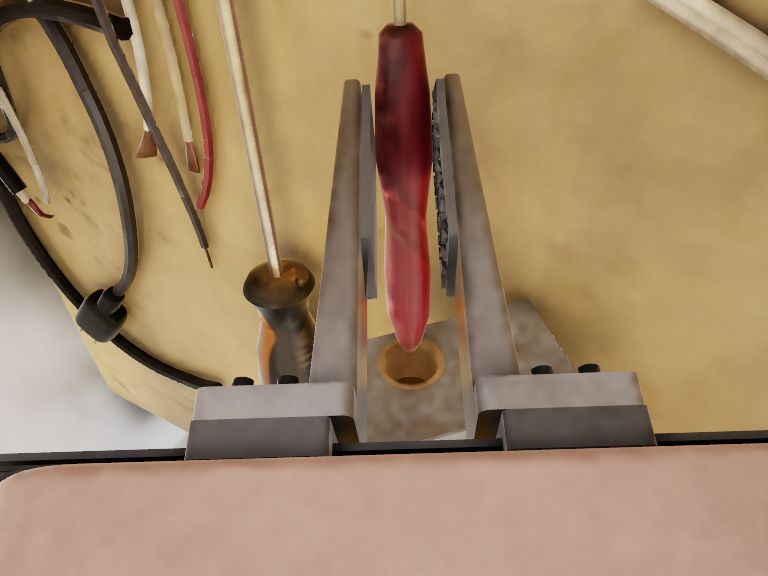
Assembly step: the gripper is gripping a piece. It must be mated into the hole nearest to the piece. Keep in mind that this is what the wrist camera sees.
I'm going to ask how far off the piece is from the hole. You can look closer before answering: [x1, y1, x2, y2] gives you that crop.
[310, 190, 540, 420]
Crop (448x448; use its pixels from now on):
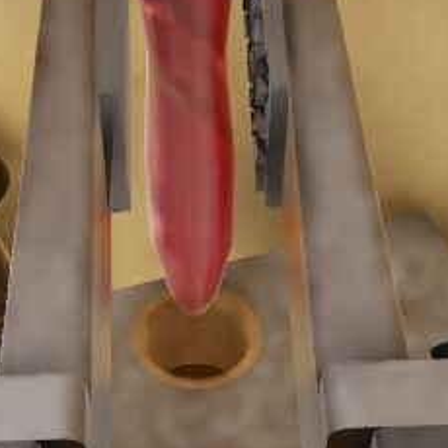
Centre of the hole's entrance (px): (196, 335)
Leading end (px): (194, 308)
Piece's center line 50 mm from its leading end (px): (186, 75)
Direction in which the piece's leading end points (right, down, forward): [0.05, 0.76, 0.65]
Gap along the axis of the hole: 4.7 mm
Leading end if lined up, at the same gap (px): (196, 318)
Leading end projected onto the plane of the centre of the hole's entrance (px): (195, 325)
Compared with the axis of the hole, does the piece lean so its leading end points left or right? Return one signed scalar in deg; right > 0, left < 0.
1
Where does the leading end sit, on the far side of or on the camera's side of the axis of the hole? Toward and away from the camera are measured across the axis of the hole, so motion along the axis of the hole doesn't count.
Far side
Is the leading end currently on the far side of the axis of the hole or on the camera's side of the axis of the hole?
Far side
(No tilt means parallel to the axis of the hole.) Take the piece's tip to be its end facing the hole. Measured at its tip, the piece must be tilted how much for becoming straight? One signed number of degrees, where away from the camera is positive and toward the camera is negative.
+4°
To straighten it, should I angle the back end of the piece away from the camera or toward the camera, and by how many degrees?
Toward the camera, 4 degrees
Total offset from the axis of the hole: 2.2 mm
